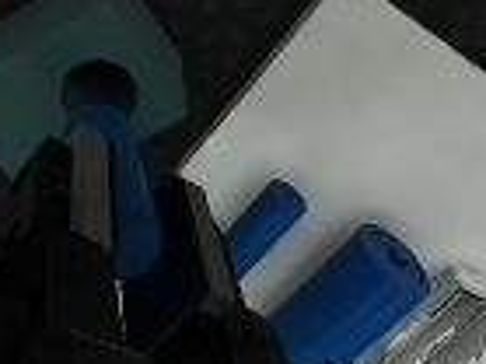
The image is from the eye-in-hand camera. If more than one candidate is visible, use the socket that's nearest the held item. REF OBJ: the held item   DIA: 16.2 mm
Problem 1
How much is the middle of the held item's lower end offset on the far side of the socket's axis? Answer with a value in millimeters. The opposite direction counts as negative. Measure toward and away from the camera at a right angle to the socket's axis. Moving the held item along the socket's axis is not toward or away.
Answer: 4
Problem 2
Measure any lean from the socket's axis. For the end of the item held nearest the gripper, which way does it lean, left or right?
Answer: right
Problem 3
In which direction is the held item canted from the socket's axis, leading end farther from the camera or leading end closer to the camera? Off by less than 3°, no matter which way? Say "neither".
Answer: farther
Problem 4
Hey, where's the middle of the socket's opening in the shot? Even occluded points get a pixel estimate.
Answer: [98, 95]
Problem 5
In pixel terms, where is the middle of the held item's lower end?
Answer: [96, 133]
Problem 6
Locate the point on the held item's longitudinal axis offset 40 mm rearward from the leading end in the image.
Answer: [115, 221]
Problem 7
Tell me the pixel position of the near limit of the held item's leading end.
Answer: [98, 102]
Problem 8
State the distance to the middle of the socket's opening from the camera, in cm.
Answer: 19.3 cm
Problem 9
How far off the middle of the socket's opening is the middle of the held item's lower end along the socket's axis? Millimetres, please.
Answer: 12 mm
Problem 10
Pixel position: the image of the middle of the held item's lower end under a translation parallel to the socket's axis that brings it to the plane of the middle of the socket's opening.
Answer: [98, 108]
